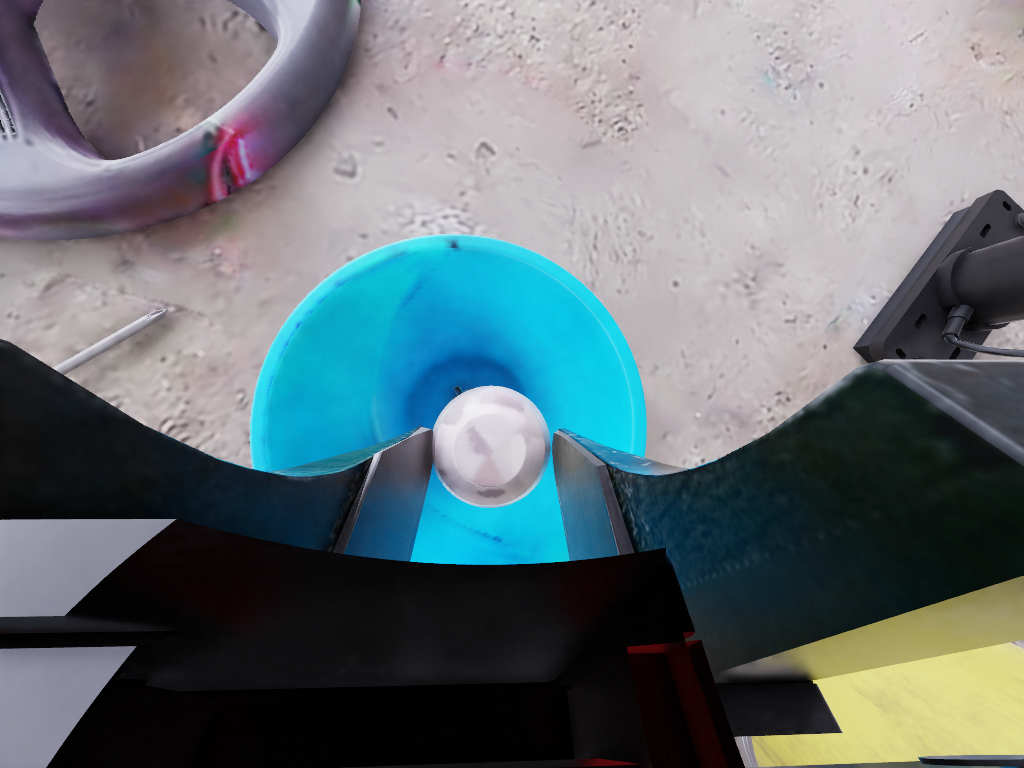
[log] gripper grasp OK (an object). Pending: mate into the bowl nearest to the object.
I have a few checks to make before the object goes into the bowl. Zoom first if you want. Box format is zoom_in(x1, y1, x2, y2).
zoom_in(140, 188, 720, 768)
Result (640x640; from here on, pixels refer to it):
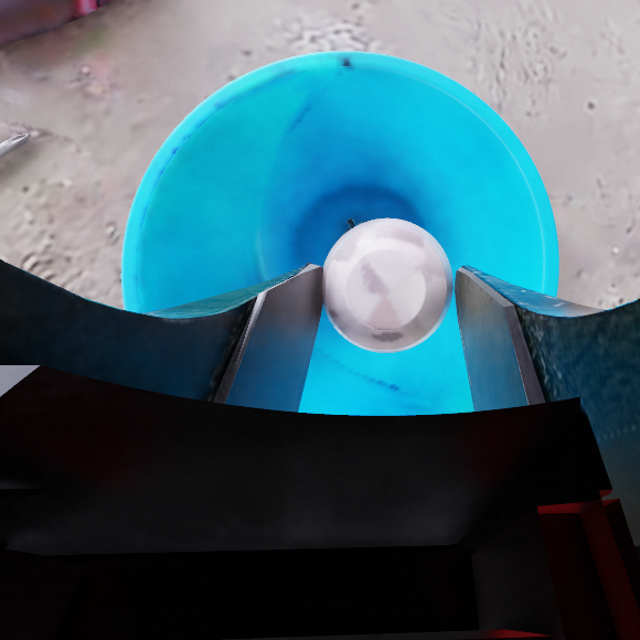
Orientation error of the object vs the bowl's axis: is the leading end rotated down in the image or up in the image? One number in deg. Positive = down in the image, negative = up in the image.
2
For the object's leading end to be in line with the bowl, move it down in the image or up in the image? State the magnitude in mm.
up, 9.8 mm
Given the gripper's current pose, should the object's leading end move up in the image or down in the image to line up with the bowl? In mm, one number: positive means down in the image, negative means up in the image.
-9.8
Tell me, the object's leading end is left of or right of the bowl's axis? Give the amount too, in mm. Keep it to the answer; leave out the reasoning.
right, 12.5 mm
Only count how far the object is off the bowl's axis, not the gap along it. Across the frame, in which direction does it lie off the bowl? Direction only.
right
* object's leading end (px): [387, 284]
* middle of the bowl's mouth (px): [356, 257]
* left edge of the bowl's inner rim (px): [177, 258]
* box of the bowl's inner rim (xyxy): [177, 93, 517, 431]
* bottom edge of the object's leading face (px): [386, 352]
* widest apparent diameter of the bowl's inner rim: 343 px
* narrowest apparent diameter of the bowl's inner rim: 334 px
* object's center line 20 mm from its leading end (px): [386, 288]
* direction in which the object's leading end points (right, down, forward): [-0.04, 0.12, 0.99]
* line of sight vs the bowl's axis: 3°
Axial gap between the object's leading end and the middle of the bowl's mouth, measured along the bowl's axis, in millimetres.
Unclear from nearly end-on: about 0 to 16 mm. A look from the side would settle it.
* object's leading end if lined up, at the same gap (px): [354, 258]
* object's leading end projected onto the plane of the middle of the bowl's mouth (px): [386, 280]
